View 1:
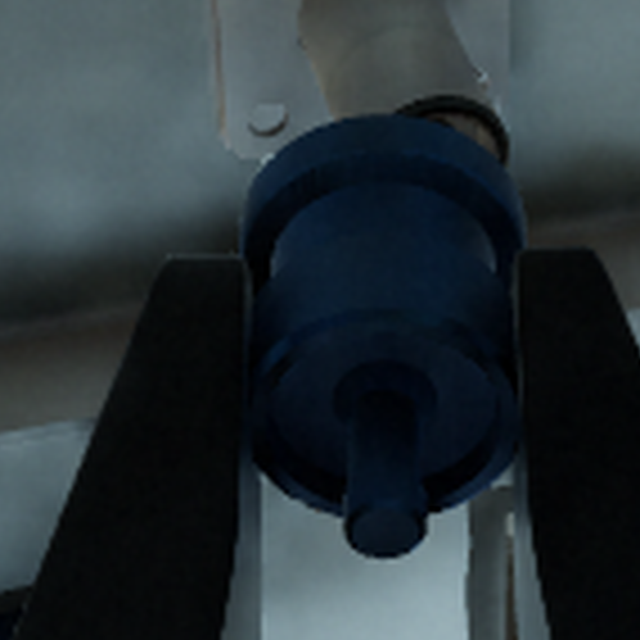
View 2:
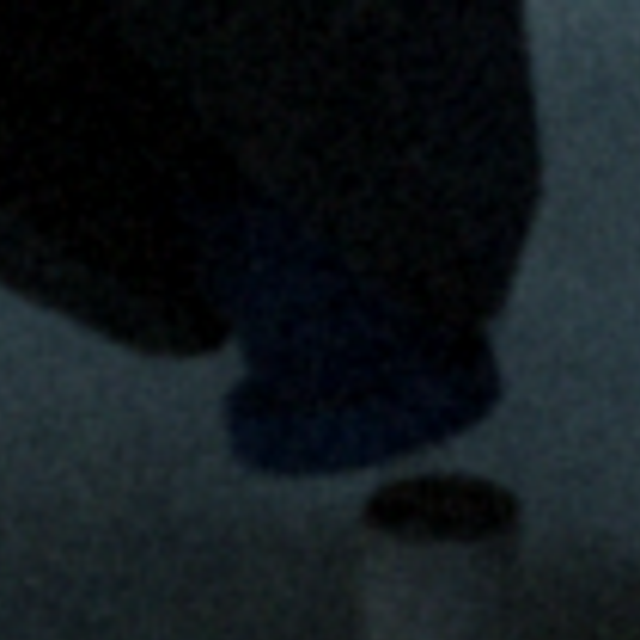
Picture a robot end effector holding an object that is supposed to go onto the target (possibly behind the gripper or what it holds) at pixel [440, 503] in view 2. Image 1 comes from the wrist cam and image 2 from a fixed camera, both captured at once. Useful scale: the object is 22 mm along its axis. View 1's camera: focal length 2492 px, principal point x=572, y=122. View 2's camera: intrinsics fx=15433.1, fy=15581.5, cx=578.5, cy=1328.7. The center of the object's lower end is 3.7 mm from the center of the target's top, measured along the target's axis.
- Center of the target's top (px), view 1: x=436, y=166
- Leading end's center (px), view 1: x=383, y=224
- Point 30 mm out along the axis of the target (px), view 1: x=616, y=561
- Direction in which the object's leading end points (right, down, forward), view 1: [-0.07, -0.58, 0.81]
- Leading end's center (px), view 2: x=370, y=429
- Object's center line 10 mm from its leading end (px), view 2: x=325, y=251
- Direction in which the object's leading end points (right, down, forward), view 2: [0.24, 0.92, 0.32]
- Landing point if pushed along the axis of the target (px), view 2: x=371, y=494
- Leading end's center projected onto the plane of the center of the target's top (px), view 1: x=366, y=182

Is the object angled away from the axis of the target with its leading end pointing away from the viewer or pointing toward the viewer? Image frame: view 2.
Toward

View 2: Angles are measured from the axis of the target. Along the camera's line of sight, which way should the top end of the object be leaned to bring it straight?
Toward the camera

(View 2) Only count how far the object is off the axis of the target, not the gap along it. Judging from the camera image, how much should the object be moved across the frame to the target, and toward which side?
3.7 mm toward the right

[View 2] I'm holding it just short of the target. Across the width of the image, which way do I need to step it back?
To the right.

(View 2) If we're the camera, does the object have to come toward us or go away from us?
toward us

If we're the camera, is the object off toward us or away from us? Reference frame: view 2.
away from us
